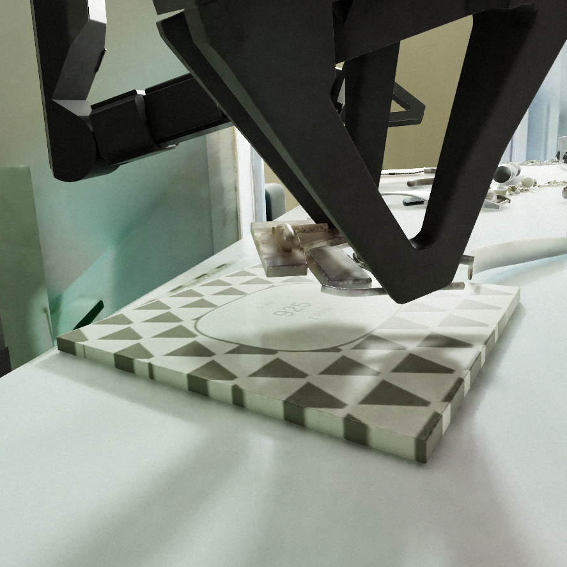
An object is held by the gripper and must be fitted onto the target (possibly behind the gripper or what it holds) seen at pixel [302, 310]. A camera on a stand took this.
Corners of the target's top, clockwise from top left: (48, 336), (257, 262), (528, 286), (425, 442)
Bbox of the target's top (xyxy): [48, 262, 528, 442]
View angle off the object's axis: 66°
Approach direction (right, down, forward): [0.06, 0.98, 0.18]
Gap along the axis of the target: 12.9 mm
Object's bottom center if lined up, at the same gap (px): (300, 264)
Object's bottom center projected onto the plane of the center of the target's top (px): (343, 302)
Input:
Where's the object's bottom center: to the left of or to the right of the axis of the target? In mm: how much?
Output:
Right, 11.5 mm
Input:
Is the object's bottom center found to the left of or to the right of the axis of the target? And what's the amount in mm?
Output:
Right, 11.5 mm
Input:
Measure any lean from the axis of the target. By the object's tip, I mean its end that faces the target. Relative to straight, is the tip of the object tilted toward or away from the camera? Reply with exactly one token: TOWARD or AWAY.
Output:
AWAY
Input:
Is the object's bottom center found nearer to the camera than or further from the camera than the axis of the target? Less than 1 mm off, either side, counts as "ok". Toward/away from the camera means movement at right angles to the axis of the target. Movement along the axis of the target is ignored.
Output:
Further
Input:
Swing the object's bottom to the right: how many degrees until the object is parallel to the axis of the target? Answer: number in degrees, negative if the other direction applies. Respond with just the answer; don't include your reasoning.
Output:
7
